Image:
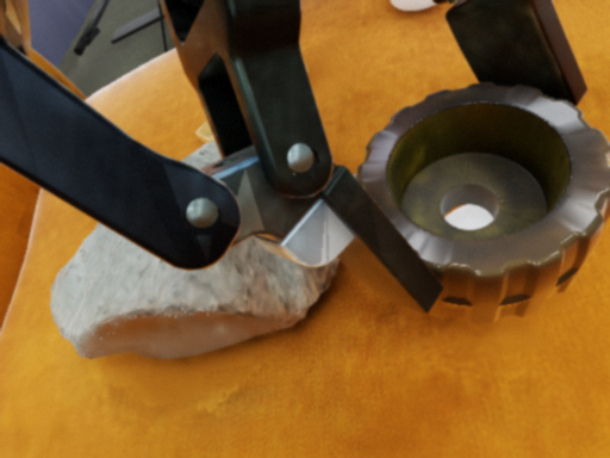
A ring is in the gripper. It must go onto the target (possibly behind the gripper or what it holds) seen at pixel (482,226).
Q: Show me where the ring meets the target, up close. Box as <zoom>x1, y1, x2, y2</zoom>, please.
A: <zoom>310, 100, 600, 390</zoom>
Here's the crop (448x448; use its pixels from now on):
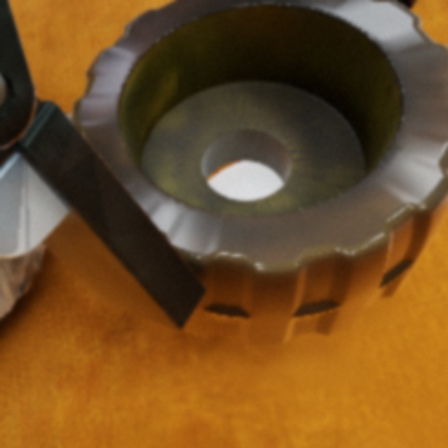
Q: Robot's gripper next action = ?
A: Swing the ring's tail end 4° left and 3° to the far side, pivoting on its leading end. Shift the ring 4.4 mm right and 4.1 mm to the far side. Then guide it straight on.
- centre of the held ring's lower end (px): (243, 195)
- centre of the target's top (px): (266, 195)
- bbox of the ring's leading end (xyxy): [93, 74, 427, 347]
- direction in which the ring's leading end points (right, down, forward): [0.33, 0.47, 0.82]
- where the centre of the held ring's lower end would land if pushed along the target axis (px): (244, 213)
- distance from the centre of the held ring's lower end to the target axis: 6.0 mm
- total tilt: 5°
